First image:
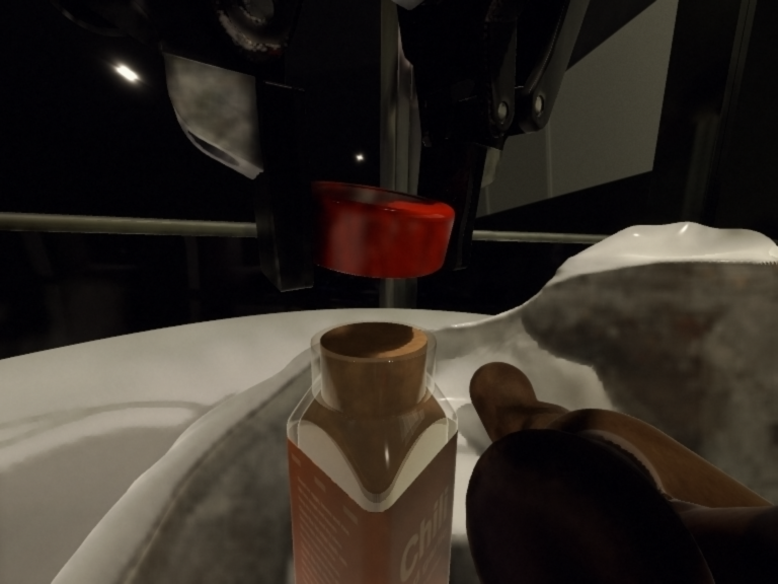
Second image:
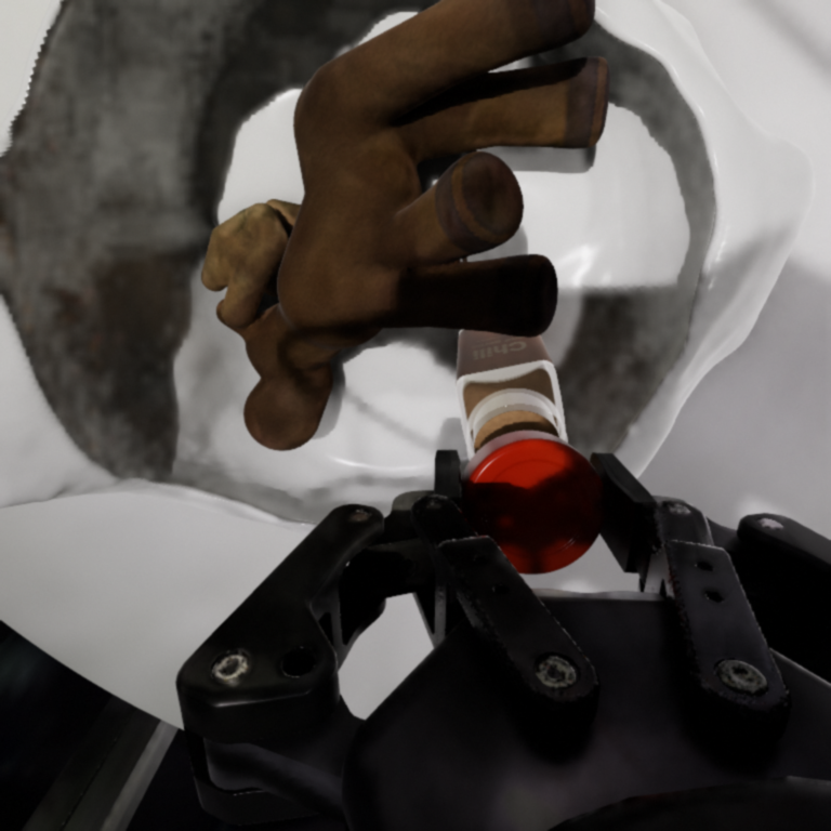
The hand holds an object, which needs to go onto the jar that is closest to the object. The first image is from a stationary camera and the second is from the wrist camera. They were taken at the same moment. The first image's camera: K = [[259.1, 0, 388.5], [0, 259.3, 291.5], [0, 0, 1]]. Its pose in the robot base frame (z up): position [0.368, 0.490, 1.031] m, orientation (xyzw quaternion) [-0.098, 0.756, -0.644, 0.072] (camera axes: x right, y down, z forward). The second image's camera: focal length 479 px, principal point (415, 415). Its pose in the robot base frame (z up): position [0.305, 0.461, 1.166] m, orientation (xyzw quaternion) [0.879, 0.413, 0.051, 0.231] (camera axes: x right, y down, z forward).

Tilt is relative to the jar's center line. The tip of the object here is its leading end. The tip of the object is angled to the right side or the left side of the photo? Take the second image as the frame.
It is angled to the left side.
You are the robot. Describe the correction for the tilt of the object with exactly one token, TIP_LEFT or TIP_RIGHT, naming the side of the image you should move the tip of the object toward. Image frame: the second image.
TIP_RIGHT
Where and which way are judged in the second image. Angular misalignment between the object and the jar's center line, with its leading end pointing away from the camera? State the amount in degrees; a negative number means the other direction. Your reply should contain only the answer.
17.2
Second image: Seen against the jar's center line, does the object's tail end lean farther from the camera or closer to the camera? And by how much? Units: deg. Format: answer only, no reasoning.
closer, 17.2 deg
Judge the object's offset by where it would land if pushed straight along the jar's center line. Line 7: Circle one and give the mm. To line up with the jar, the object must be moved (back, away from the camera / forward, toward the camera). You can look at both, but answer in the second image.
Forward, toward the camera, 2.0 mm
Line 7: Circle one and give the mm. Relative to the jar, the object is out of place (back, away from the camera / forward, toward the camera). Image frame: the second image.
Back, away from the camera, 2.0 mm
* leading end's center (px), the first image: (370, 247)
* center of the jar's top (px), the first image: (374, 335)
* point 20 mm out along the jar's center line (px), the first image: (375, 271)
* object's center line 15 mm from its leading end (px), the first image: (376, 194)
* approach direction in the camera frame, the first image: [-0.02, 0.99, 0.16]
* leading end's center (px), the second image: (525, 494)
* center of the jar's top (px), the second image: (517, 448)
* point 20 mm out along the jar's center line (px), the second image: (522, 477)
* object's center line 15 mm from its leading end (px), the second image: (534, 509)
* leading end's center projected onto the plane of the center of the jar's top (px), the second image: (518, 452)
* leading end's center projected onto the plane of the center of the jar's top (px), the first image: (369, 334)
